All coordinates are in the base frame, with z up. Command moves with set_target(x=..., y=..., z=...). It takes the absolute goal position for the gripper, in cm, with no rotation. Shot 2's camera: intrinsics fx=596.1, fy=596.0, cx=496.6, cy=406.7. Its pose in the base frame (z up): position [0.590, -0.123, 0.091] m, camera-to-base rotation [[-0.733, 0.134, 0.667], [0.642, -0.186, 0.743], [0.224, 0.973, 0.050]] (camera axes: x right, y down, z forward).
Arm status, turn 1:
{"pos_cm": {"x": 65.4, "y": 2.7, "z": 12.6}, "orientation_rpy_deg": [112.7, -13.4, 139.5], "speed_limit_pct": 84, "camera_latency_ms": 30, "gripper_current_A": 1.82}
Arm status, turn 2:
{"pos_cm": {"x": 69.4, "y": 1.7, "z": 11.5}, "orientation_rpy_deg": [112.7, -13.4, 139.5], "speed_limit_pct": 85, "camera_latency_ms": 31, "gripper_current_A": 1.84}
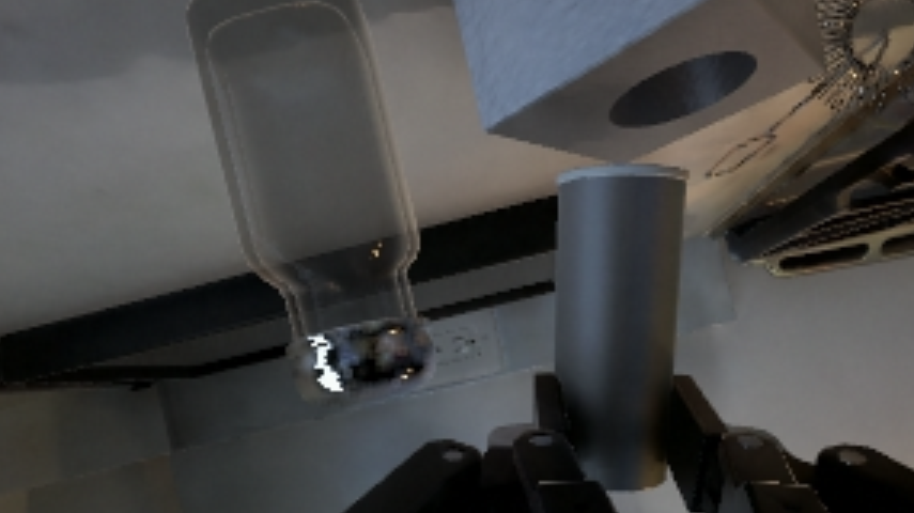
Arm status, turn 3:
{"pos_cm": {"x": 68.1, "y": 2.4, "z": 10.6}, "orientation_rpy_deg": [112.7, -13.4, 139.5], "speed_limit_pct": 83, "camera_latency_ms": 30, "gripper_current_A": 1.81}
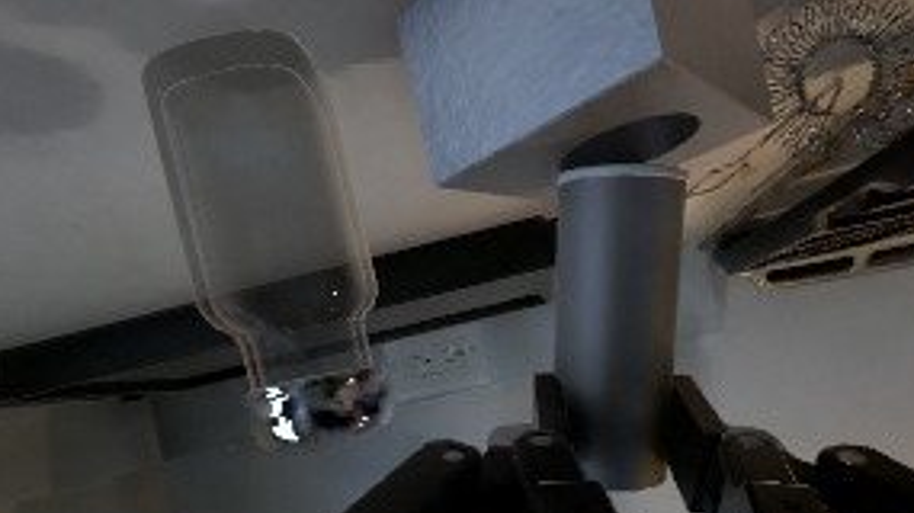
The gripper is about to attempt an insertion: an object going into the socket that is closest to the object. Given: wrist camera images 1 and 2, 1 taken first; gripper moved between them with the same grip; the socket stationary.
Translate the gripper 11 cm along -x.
set_target(x=57.1, y=2.4, z=10.6)
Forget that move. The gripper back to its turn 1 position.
set_target(x=65.4, y=2.7, z=12.6)
